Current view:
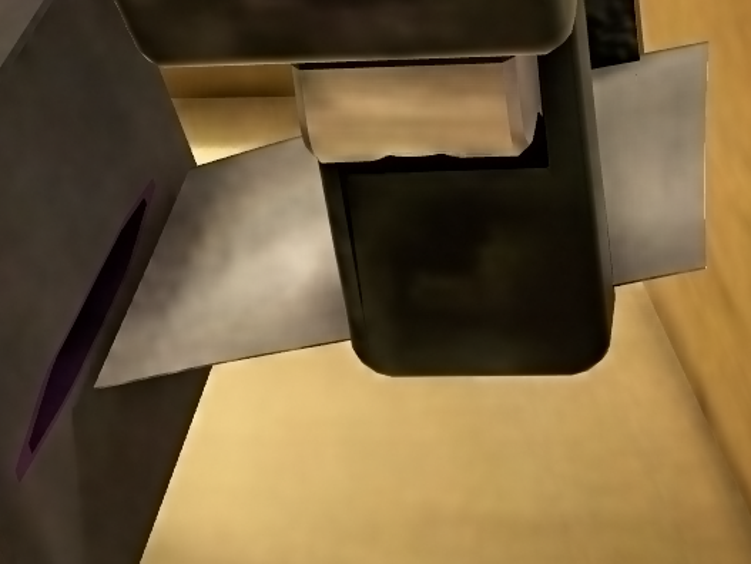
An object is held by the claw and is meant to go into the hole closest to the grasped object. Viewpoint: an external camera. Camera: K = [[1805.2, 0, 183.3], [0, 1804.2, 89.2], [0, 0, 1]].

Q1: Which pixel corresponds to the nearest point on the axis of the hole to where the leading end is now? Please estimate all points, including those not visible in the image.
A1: (108, 312)

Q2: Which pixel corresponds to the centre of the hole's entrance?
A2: (92, 314)

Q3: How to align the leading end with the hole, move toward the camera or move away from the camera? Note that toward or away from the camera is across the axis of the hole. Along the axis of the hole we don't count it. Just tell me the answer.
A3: Toward

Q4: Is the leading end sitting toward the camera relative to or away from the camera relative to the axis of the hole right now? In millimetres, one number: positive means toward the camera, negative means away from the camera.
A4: -9

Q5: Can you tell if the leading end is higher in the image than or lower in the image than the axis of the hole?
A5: Higher

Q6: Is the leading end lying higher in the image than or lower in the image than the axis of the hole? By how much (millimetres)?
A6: Higher, 4 mm

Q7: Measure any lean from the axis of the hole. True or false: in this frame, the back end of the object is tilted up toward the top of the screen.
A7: True

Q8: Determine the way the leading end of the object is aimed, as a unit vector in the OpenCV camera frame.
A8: [-0.89, 0.25, 0.39]

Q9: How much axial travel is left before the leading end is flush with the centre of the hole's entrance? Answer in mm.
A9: 2 mm

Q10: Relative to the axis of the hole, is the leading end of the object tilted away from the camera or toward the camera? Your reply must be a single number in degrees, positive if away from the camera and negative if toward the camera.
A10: 1

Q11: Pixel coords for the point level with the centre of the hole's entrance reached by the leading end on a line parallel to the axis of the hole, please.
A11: (126, 273)

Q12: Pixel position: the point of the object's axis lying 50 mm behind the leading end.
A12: (616, 158)

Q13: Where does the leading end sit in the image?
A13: (141, 272)
